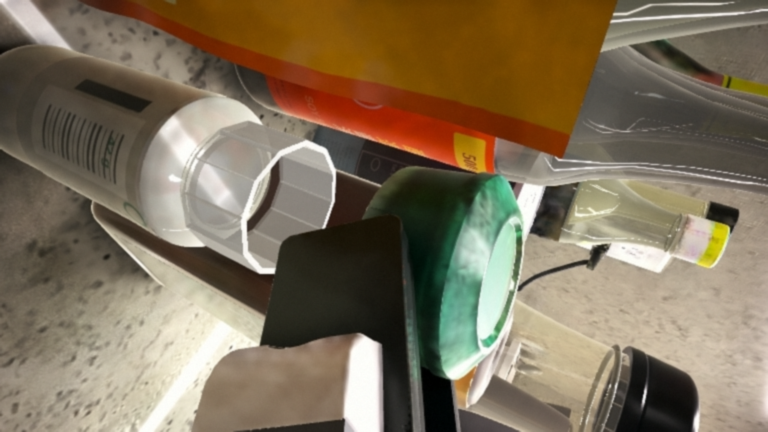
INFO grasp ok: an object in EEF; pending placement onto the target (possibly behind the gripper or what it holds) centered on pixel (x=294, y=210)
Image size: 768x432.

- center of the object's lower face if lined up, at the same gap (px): (397, 253)
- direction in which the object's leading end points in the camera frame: [-0.85, -0.17, 0.49]
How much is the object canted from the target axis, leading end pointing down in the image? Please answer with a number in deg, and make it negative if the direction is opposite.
+8
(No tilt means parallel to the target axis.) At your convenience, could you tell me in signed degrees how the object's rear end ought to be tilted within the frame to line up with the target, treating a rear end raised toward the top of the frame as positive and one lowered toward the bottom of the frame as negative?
-8°
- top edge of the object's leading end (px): (422, 170)
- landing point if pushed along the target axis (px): (296, 213)
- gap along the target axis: 28.5 mm
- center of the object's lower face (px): (398, 256)
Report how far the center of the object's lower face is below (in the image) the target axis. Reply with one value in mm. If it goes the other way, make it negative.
+0.4
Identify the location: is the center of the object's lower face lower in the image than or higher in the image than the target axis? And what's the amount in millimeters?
0.4 mm lower
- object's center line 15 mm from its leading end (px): (464, 272)
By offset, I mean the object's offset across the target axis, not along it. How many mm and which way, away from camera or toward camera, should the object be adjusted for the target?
1.5 mm toward the camera.
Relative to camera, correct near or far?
Near
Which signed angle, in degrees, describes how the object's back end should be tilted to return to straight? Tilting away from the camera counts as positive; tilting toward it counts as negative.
+7°
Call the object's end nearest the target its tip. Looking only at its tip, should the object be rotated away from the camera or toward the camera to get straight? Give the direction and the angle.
Toward the camera, 7°
